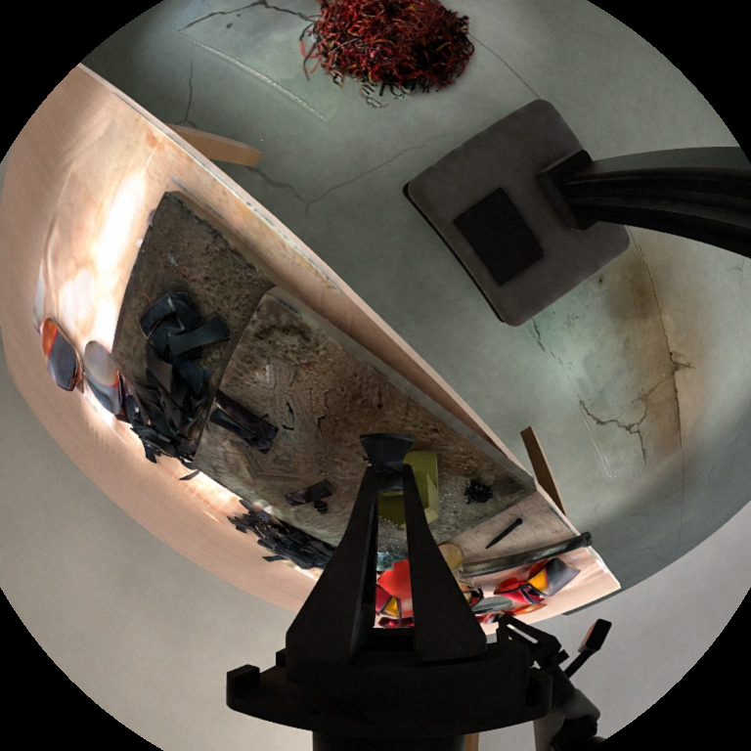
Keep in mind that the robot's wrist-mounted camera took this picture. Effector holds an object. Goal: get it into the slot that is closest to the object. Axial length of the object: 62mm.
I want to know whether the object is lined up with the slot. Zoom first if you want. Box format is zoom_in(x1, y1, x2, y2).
zoom_in(300, 380, 430, 510)
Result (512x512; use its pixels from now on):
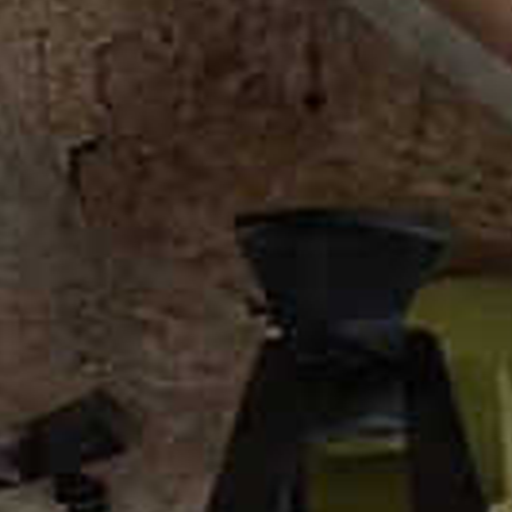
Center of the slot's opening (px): [388, 443]
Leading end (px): [378, 434]
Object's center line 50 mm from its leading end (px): [349, 272]
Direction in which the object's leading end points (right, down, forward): [0.11, 0.64, 0.76]
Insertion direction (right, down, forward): [0.31, 0.55, 0.78]
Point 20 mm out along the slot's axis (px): [348, 410]
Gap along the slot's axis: 5.7 mm
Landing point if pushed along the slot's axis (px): [388, 442]

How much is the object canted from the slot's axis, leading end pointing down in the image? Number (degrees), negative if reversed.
5

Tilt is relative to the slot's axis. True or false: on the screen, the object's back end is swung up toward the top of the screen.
True

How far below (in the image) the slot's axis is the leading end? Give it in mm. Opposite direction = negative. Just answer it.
-0.1

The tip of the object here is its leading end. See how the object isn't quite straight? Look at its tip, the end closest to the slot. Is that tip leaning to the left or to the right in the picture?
Left
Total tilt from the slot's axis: 12°
